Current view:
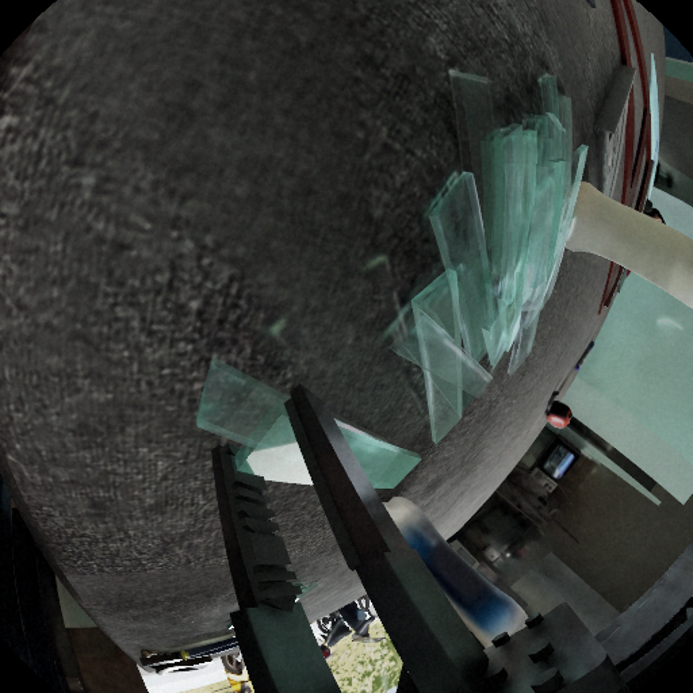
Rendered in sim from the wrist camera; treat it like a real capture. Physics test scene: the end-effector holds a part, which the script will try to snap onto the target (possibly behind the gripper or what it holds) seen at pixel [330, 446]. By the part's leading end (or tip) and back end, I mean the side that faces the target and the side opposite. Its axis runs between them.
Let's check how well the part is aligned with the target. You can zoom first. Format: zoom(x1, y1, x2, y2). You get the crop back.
zoom(120, 240, 490, 610)
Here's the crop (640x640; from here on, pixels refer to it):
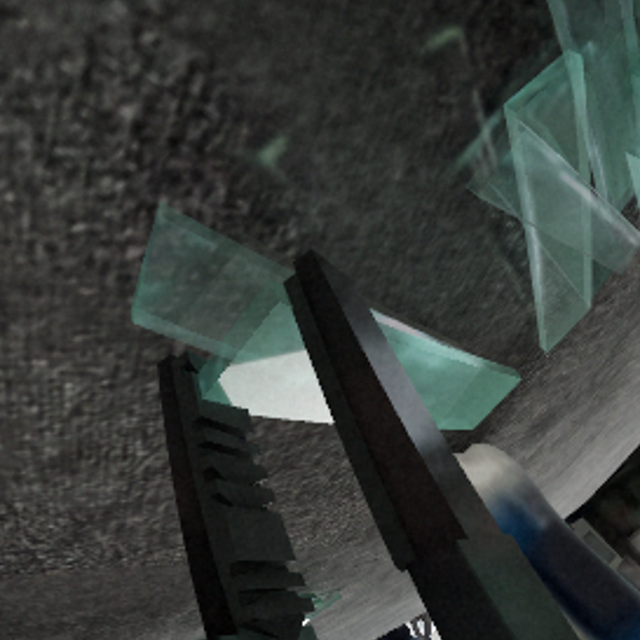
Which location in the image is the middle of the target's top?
x=364, y=356
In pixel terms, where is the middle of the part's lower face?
x=409, y=382
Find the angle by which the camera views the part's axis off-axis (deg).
69°
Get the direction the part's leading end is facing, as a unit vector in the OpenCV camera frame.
[-0.58, -0.53, 0.62]
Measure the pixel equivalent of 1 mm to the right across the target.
3.8
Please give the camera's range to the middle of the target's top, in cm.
14.2 cm
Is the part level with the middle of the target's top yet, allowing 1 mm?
no
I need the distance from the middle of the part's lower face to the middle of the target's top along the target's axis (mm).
15.7 mm
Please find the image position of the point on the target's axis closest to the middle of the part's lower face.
x=398, y=399
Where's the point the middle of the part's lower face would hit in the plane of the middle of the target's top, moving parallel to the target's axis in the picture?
x=373, y=339
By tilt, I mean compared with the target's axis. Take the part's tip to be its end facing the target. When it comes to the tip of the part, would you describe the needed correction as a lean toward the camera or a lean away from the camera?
Away
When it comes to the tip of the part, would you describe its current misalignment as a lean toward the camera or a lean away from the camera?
Toward
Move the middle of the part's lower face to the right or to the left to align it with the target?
left
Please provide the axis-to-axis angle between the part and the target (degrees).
4°
